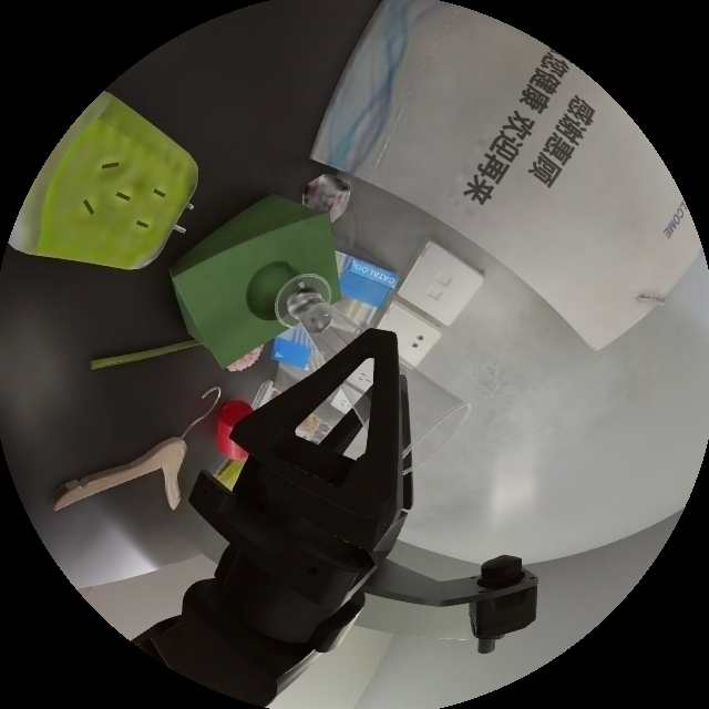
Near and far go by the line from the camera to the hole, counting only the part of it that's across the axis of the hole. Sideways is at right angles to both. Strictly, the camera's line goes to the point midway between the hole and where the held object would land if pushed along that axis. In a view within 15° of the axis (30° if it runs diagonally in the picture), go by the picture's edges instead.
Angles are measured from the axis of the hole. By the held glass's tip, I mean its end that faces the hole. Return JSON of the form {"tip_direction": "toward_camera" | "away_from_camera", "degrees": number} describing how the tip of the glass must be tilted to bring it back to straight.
{"tip_direction": "toward_camera", "degrees": 4}

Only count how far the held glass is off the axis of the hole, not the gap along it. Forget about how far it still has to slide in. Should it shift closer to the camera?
Yes

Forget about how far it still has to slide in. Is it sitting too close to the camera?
No

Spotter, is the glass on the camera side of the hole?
No

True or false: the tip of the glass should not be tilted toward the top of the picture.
True

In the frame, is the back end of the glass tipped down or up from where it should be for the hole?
down

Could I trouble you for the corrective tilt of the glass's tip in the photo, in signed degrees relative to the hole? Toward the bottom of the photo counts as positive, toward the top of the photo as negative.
+8°
